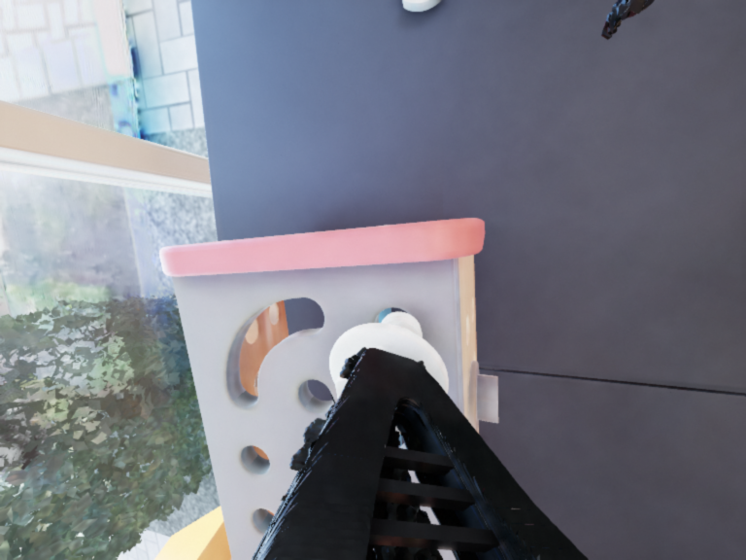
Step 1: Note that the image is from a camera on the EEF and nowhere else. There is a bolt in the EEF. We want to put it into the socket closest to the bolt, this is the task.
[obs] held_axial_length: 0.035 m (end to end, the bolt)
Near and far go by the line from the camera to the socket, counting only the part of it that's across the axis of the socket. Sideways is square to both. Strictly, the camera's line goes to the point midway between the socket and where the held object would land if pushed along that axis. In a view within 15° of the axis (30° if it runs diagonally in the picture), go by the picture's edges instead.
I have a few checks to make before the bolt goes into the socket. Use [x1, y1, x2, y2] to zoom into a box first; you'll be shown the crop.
[350, 270, 470, 390]
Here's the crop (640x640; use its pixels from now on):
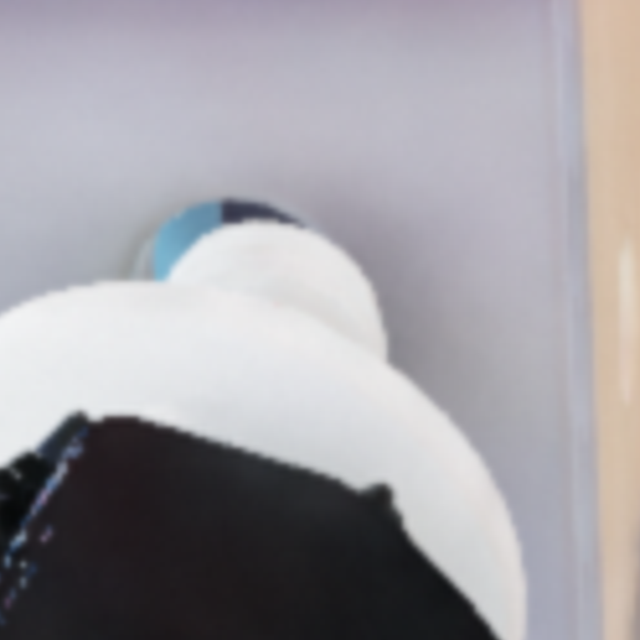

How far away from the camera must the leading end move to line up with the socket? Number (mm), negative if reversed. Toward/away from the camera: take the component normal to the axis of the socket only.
3.2

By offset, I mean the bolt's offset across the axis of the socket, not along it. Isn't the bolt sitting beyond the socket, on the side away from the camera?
No

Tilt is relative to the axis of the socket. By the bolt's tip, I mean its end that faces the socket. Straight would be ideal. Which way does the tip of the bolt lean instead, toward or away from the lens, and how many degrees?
Toward the lens, 14°

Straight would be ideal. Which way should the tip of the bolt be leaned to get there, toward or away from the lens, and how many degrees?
Away from the lens, 14°

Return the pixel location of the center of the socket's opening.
[236, 310]

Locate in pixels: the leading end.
[279, 300]

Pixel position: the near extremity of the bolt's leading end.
[315, 221]

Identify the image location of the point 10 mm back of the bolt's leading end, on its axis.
[247, 391]

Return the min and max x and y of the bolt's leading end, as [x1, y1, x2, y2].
[181, 211, 381, 384]

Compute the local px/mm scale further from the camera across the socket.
13.4

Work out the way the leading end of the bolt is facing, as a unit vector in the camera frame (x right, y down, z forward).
[0.28, -0.41, 0.87]

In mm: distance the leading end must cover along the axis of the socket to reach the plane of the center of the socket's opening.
3.0 mm

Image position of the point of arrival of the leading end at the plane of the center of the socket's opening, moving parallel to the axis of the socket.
[285, 285]

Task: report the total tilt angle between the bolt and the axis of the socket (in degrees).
14°
